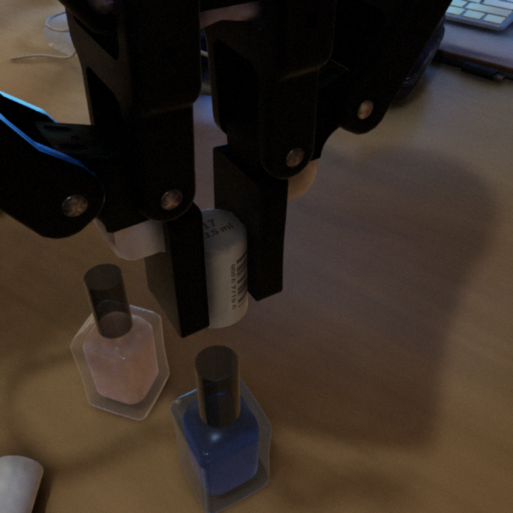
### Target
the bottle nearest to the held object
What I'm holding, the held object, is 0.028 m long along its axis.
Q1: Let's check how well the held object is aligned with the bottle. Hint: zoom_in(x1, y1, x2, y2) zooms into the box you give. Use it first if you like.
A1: zoom_in(40, 190, 310, 460)
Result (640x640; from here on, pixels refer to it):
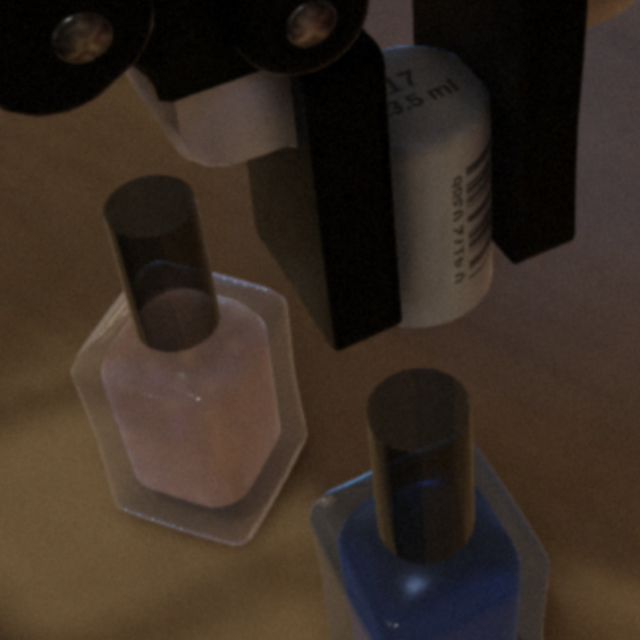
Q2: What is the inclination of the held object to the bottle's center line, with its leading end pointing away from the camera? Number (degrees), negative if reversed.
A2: 1
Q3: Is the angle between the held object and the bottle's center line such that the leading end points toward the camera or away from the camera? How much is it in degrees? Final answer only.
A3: away, 1 degree
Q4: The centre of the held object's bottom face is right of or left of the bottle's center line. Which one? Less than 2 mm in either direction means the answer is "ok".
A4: ok
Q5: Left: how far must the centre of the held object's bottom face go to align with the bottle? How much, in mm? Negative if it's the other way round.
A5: 1
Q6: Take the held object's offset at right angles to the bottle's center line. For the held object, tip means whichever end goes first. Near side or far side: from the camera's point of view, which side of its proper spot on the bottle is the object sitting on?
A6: Far side
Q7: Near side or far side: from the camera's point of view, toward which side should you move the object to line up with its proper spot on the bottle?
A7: Near side
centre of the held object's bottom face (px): (418, 271)
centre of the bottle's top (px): (418, 409)
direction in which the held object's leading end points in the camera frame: [-0.01, 0.73, 0.68]
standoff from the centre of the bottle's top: 20 mm
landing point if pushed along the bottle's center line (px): (424, 377)
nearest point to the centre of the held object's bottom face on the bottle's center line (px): (412, 303)
